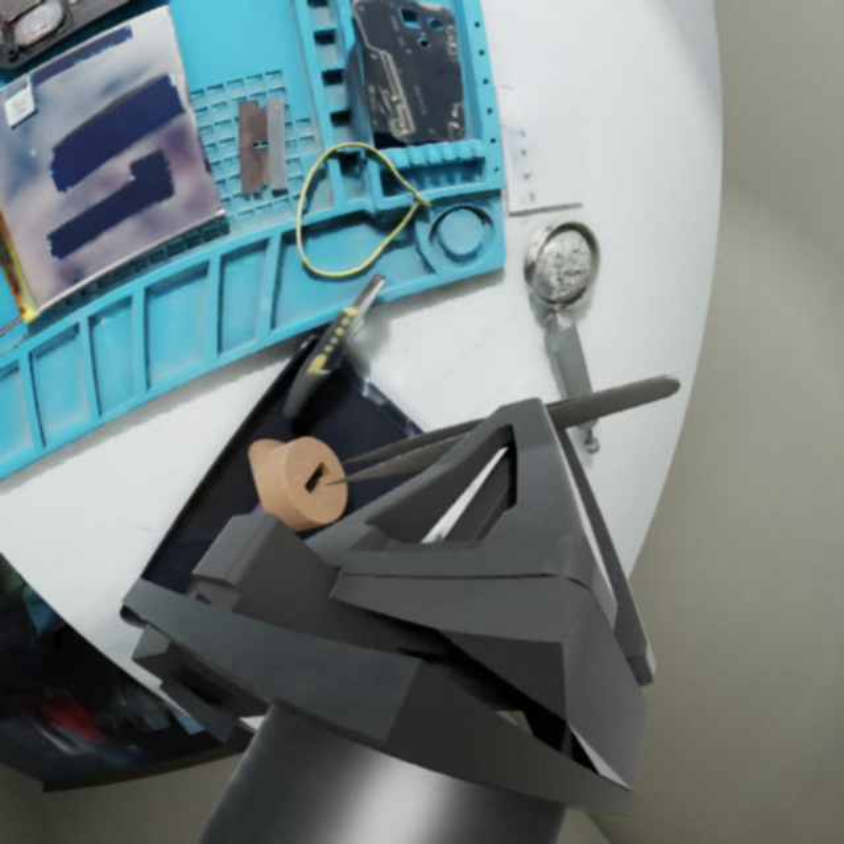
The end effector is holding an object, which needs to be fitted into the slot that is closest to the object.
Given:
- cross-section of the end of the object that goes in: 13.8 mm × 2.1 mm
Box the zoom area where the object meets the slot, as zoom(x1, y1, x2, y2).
zoom(260, 370, 450, 560)
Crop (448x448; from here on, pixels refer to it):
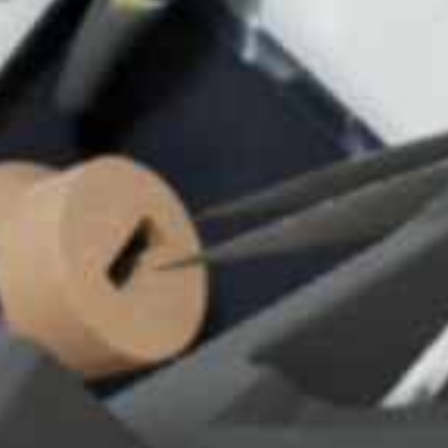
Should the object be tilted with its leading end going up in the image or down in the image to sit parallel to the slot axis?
Down
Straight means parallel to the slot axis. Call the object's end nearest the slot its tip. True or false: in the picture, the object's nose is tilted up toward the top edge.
True
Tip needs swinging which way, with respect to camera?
Toward the camera.
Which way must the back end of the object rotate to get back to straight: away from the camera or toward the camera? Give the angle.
Away from the camera, 8°
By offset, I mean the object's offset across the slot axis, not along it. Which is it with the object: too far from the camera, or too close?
Too close to the camera, 3.8 mm.
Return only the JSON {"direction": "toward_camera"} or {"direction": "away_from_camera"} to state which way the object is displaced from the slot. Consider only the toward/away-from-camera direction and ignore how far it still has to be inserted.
{"direction": "toward_camera"}
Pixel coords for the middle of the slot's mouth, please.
[137, 257]
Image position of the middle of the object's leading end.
[171, 244]
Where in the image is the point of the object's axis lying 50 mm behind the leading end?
[397, 187]
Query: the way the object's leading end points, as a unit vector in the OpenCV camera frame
[-0.80, 0.24, 0.56]
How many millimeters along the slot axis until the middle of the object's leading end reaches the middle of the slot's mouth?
12.0 mm
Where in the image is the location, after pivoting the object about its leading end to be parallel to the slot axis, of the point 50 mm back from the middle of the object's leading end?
[411, 158]
